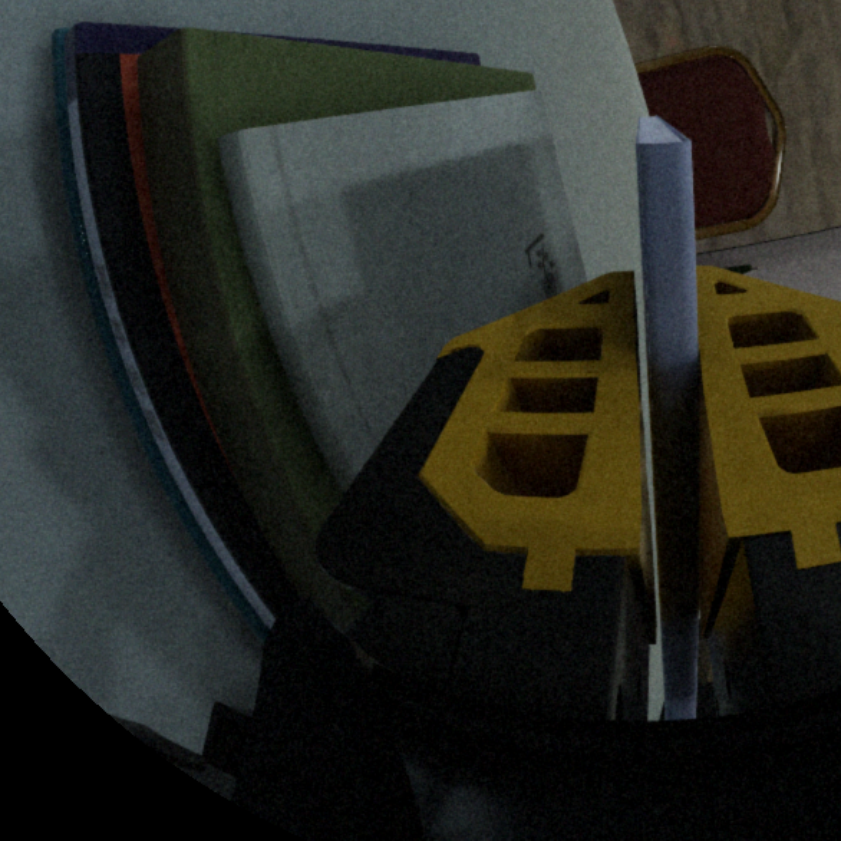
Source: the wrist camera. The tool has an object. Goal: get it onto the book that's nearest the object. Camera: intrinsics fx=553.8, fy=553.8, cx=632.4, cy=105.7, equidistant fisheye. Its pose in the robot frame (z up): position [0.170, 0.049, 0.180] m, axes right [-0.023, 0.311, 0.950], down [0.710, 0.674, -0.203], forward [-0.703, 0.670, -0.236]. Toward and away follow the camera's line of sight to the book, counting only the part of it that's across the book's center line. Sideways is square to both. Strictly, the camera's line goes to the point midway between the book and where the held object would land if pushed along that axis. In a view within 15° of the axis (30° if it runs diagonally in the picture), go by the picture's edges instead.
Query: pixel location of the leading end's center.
(656, 484)

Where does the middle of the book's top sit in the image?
(536, 420)

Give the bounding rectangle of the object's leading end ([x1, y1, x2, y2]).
[635, 115, 670, 820]

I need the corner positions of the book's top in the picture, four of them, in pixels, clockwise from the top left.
(239, 127), (543, 88), (649, 497), (555, 754)

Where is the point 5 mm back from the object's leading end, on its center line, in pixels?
(674, 483)

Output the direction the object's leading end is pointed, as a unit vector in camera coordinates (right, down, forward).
[-1.00, 0.05, 0.02]

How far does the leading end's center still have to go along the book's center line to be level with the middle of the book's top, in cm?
4.00 cm

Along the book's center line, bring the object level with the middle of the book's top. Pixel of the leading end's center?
(532, 482)

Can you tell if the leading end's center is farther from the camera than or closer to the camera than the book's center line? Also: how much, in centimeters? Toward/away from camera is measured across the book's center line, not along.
0.23 cm closer

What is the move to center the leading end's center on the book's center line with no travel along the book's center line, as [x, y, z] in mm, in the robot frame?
[-21.1, -1.2, 0.0]

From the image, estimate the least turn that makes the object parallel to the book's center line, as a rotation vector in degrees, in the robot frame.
[15, 3, 0]

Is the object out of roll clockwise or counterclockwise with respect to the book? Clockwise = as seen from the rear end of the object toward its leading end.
Clockwise

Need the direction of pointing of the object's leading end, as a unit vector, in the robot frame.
[0.05, -0.26, -0.96]

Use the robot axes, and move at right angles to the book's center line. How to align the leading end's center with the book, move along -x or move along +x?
-x

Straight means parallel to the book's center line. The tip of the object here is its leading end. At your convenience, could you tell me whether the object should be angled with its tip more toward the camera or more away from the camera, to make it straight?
Away

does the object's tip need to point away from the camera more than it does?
yes
